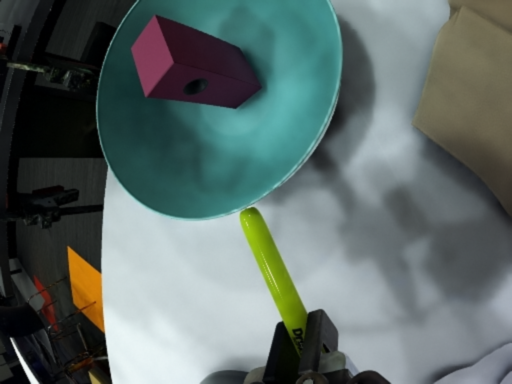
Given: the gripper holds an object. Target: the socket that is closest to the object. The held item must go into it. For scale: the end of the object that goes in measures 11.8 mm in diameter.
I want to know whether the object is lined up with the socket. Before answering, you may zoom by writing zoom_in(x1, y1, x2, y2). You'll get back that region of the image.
zoom_in(90, 60, 350, 320)
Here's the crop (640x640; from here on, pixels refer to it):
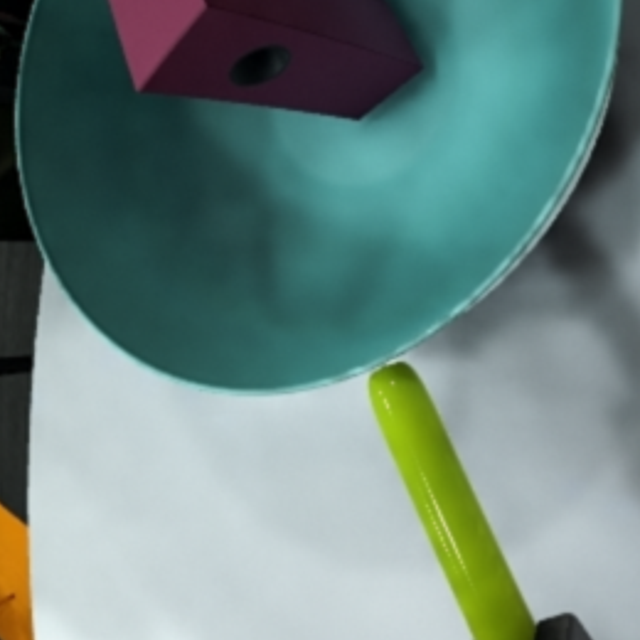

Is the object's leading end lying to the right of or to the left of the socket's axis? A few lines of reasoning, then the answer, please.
Leading end at (386, 369), socket at (260, 66)
Gap along the axis ≈ 75.1 mm
Pushed straight in, it lands at (252, 68)
Its miss has a component of 7.6 px to the left
Scale that way ≈ 4.34 px/mm
Offset = 7.6 / 4.34 = 1.8 mm
Answer: Left

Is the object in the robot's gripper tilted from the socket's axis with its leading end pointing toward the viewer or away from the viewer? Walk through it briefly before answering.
If it were straight, the object would be seen about 87° from end-on
It's seen about 77° from end-on
Its back end leans 87 - 77 = 10° toward the viewer, so its leading end points away from the viewer
Answer: Away
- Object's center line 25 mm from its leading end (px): (438, 483)
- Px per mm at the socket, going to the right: 4.3
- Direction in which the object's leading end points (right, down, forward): [-0.40, -0.87, 0.27]
